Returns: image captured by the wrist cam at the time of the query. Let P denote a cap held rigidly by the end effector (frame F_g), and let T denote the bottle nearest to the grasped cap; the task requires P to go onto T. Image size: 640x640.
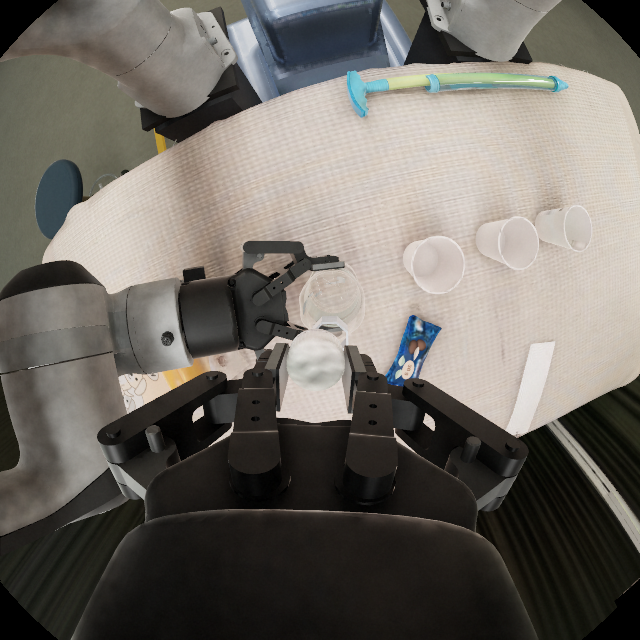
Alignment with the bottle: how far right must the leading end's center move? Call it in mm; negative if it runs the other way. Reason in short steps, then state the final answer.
Leading end at (316, 354), bottle at (329, 339)
Gap along the axis ≈ 25.5 mm
Pushed straight on, it lands at (318, 338)
Its miss has a component of 10.9 px left
Scale that way ≈ 1.51 px/mm
Offset = 10.9 / 1.51 = 7.2 mm
Answer: 7.2
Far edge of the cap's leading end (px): (313, 378)
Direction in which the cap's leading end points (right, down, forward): [0.00, -0.27, 0.96]
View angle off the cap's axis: 23 deg
